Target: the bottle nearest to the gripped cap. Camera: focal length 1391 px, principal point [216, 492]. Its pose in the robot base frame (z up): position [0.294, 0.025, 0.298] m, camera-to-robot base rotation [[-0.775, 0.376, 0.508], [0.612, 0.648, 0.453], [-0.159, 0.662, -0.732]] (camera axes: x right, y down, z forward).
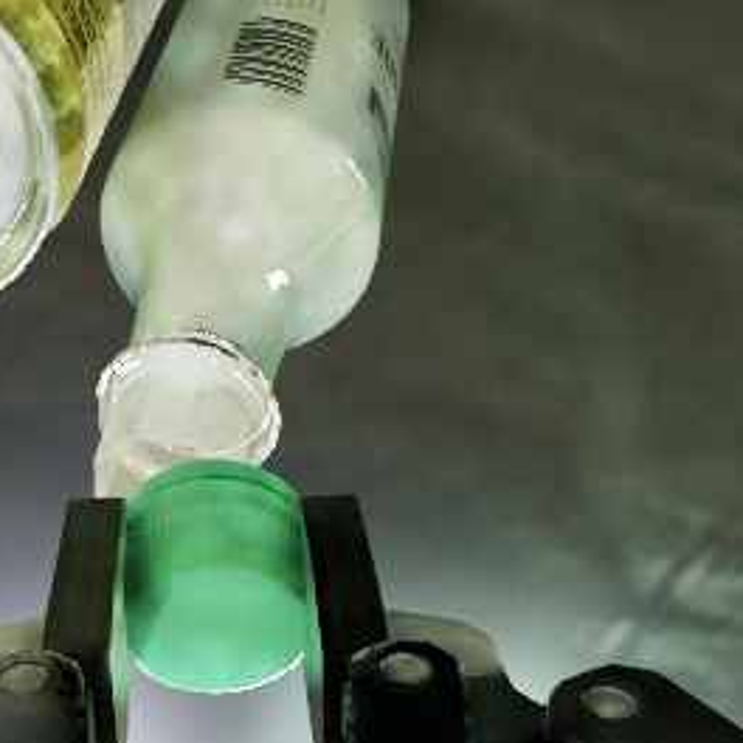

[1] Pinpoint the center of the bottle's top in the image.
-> [165, 490]

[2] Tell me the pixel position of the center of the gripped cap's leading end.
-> [214, 530]

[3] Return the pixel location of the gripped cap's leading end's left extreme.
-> [121, 517]

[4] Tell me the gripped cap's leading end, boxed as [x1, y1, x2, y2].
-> [120, 458, 308, 595]

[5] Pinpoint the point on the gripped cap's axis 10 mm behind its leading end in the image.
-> [215, 583]

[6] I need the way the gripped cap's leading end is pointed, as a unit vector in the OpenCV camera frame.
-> [-0.01, -0.66, 0.75]

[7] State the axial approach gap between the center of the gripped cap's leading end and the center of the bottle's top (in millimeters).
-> 4.9

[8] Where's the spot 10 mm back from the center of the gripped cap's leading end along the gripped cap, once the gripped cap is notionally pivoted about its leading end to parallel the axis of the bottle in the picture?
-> [201, 583]

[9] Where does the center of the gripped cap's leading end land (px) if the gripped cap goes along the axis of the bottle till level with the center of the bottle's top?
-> [220, 505]

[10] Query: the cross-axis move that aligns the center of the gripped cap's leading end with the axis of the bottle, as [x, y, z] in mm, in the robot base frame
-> [4.9, -5.9, 0.0]

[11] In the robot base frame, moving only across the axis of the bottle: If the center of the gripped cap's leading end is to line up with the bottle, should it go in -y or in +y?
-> -y

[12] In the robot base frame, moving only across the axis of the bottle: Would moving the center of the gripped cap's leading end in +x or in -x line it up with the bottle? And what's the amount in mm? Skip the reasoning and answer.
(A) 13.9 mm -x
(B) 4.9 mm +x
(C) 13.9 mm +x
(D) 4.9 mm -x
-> B

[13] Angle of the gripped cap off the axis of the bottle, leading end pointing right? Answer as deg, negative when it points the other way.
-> -10

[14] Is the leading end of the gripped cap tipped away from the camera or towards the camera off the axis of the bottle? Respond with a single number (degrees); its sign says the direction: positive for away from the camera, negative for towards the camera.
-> 3

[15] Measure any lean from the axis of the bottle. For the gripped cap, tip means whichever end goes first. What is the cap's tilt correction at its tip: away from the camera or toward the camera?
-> The tip needs 3° toward the camera.

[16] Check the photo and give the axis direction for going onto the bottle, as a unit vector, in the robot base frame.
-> [0.00, 0.00, -1.00]

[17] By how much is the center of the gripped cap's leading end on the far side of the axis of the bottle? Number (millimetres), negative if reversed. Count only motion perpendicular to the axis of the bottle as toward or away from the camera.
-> 0.1
